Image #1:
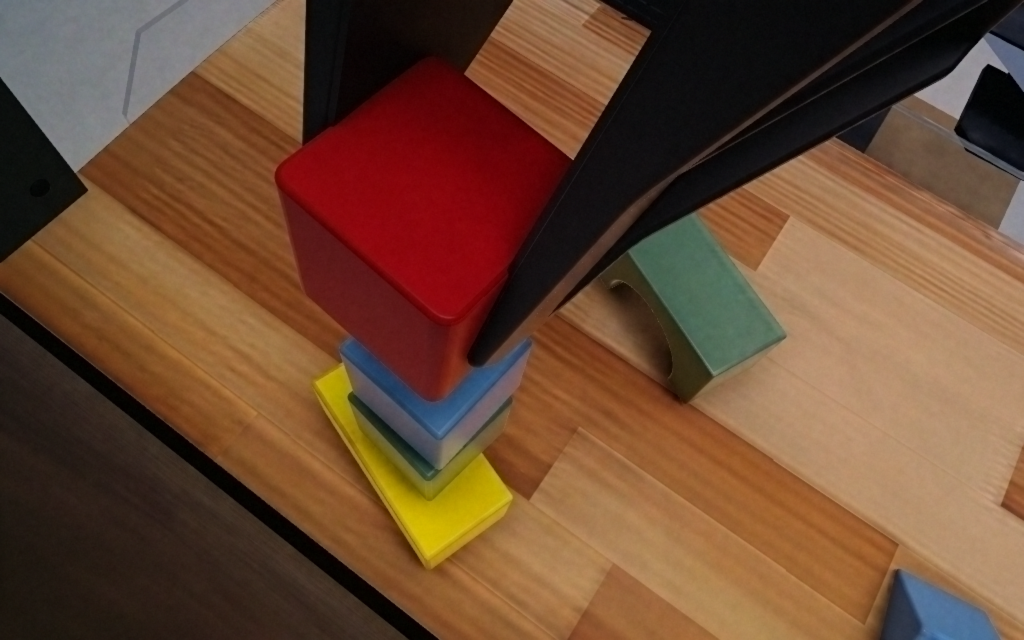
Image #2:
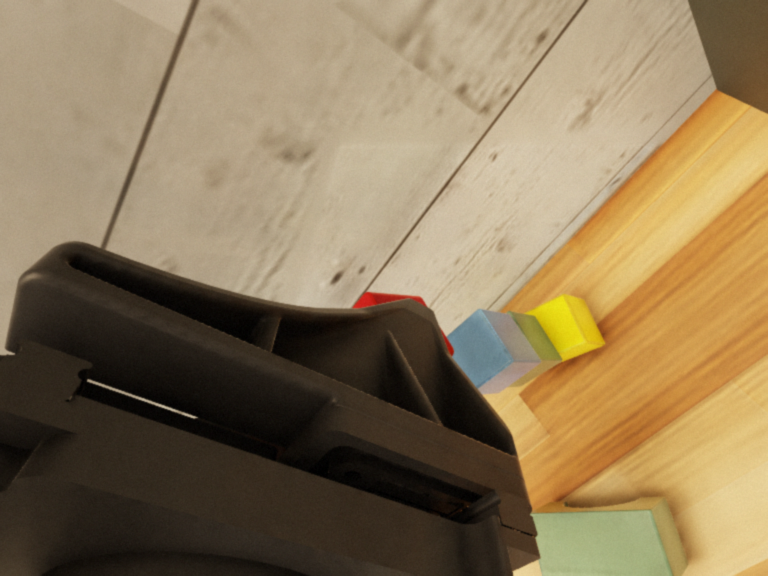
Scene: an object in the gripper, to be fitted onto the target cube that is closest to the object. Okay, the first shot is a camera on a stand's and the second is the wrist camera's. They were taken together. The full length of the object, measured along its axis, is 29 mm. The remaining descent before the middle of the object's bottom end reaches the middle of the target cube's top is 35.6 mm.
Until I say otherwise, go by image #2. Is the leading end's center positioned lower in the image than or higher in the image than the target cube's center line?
higher
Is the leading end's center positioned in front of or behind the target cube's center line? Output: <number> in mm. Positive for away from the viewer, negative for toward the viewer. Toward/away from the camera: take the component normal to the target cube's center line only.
4.2
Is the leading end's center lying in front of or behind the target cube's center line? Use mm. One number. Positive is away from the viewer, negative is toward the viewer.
4.2
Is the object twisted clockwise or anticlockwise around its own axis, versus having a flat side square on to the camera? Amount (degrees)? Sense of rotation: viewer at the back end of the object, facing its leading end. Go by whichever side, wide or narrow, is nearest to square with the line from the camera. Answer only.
34° anticlockwise
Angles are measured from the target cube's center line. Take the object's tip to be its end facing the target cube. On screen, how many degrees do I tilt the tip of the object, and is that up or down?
4°, down
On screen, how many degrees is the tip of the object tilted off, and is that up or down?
4°, up
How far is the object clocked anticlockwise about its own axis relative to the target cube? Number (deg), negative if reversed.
0
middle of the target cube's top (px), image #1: (436, 344)
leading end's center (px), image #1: (428, 285)
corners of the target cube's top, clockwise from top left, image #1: (335, 347), (433, 257), (535, 340), (440, 441)
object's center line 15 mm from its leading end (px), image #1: (433, 237)
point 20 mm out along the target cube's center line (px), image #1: (436, 302)
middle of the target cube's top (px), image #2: (472, 351)
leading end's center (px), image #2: (415, 344)
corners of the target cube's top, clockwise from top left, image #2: (436, 344), (478, 307), (513, 360), (466, 396)
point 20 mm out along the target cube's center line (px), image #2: (446, 350)
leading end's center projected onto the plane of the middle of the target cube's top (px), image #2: (464, 347)
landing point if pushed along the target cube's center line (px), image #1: (430, 364)
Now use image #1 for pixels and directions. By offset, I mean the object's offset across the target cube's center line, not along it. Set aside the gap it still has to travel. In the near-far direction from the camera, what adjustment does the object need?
Move it farther from the camera.
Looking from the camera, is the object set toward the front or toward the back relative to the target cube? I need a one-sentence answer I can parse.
It is set toward the front.
